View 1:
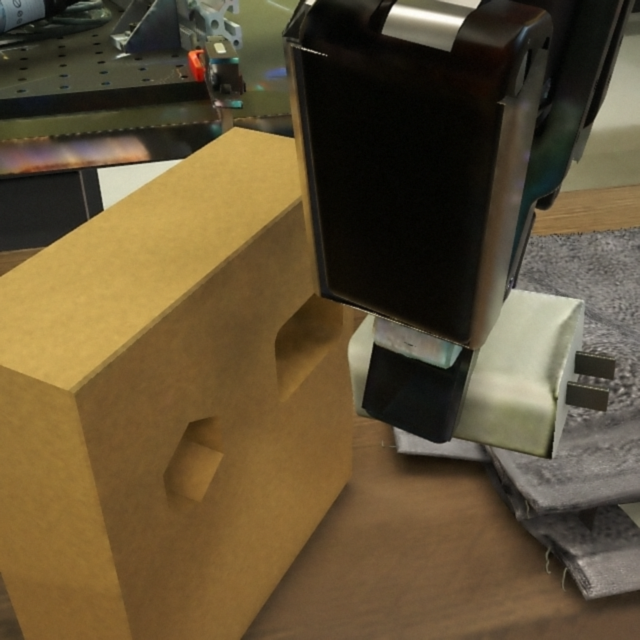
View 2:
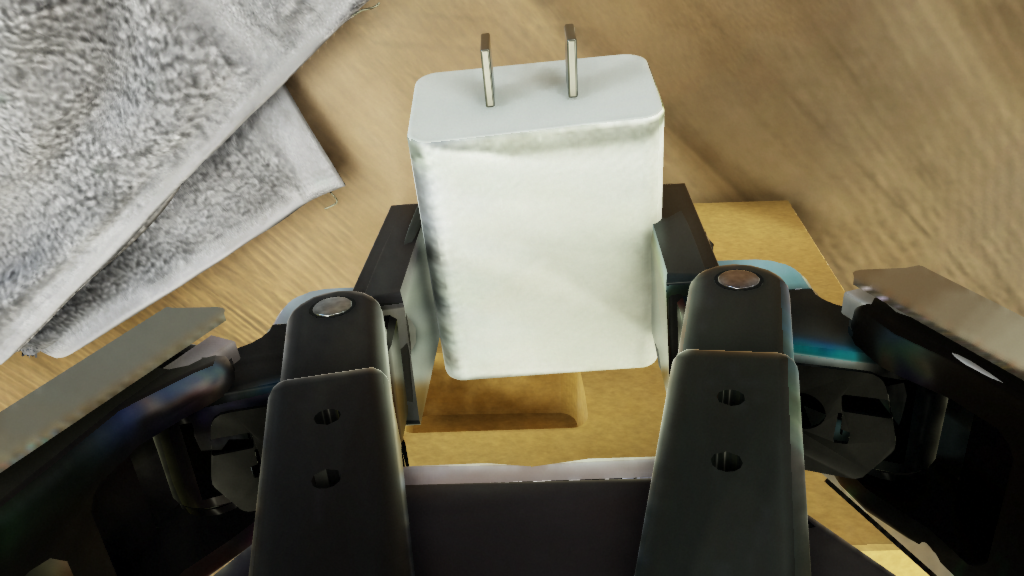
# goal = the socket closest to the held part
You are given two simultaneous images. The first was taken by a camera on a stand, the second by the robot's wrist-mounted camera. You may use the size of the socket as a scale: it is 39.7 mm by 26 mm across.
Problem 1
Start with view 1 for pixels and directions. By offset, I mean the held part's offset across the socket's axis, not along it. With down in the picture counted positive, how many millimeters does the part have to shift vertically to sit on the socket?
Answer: 3.0 mm
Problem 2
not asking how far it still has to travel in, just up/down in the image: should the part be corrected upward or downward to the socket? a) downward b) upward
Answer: a
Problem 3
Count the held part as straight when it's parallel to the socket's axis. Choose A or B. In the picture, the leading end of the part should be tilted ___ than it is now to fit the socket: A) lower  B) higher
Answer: B
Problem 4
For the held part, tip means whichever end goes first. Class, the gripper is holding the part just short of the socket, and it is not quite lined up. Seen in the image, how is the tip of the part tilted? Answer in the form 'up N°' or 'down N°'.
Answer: down 5.9°
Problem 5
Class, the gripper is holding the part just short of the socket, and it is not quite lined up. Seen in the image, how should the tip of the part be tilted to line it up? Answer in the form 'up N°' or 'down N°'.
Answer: up 5.9°
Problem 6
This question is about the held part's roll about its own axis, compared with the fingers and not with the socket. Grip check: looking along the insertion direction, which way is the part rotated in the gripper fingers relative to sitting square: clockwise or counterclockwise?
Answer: Counterclockwise
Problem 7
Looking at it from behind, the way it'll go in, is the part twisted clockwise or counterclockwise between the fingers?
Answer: counterclockwise
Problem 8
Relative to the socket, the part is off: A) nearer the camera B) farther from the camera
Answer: A
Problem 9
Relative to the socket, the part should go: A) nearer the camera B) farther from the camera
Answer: B
